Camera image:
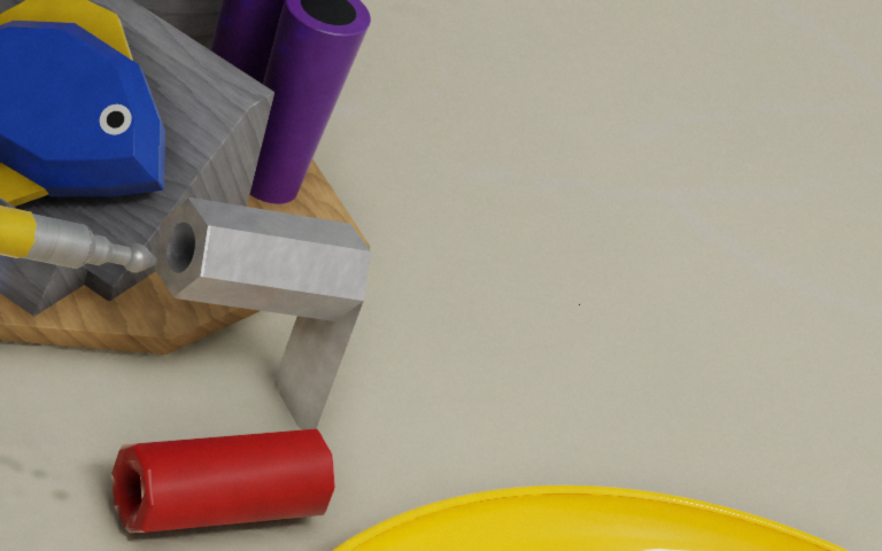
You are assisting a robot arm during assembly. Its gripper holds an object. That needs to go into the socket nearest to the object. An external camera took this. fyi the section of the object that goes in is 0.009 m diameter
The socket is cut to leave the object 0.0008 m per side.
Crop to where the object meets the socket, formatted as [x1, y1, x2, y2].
[40, 200, 220, 380]
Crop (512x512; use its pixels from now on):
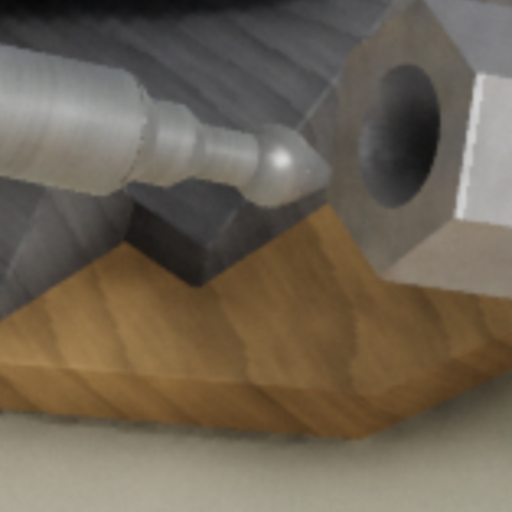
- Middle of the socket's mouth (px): (399, 135)
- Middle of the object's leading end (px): (326, 176)
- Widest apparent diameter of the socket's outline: 146 px
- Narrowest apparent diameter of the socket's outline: 78 px
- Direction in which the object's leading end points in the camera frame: [0.81, 0.17, 0.56]
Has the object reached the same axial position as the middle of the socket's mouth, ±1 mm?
No
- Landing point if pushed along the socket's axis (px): (398, 187)
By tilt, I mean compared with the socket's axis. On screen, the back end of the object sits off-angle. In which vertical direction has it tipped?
Up
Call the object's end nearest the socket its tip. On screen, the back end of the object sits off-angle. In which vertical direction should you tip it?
Down
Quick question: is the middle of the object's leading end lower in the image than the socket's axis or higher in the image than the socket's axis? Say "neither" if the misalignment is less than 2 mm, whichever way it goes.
Lower
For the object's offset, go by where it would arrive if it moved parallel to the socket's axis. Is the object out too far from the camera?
No
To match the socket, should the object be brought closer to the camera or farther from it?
Farther
